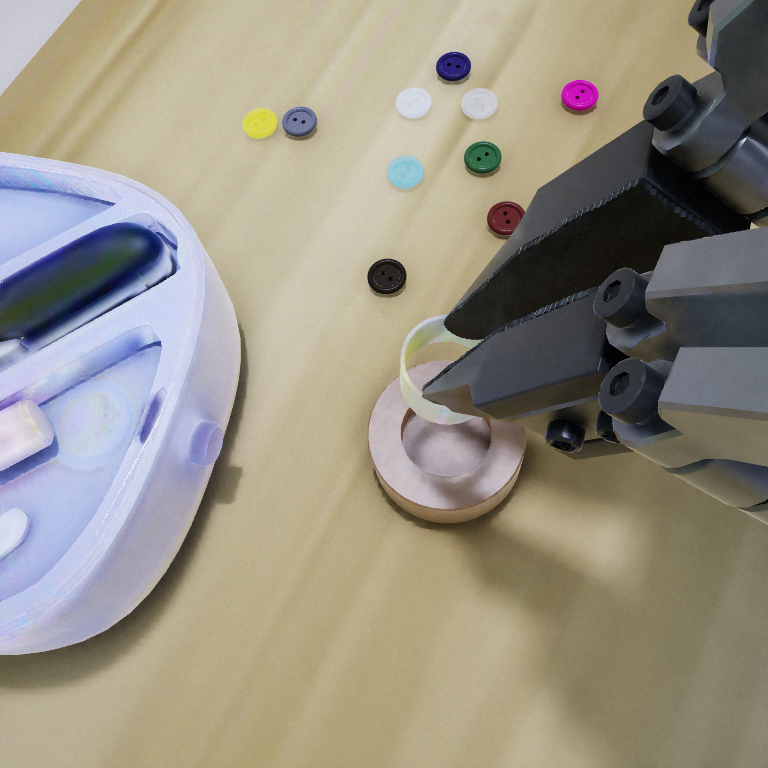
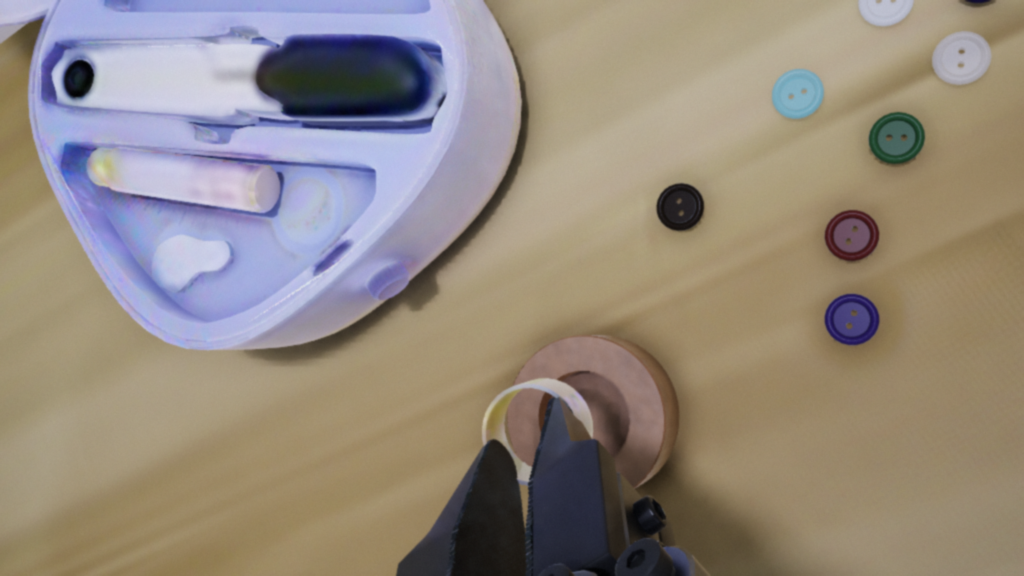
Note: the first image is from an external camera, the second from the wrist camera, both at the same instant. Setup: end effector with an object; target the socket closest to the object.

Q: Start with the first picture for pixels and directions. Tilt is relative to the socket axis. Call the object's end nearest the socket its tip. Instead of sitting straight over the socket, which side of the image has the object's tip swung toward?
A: Left
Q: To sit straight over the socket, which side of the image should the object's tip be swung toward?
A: Right
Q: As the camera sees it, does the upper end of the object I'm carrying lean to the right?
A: Yes
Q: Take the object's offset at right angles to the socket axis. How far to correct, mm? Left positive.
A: 1 mm
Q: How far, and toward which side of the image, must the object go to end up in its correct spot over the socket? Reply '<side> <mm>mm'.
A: left 1mm
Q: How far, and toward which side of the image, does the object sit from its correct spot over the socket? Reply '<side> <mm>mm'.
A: right 1mm
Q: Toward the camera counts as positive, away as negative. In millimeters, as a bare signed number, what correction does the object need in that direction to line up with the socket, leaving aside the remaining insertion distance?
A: 2
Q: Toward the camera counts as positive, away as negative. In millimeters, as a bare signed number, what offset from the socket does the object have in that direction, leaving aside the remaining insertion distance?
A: -2
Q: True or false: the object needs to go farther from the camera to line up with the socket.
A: False
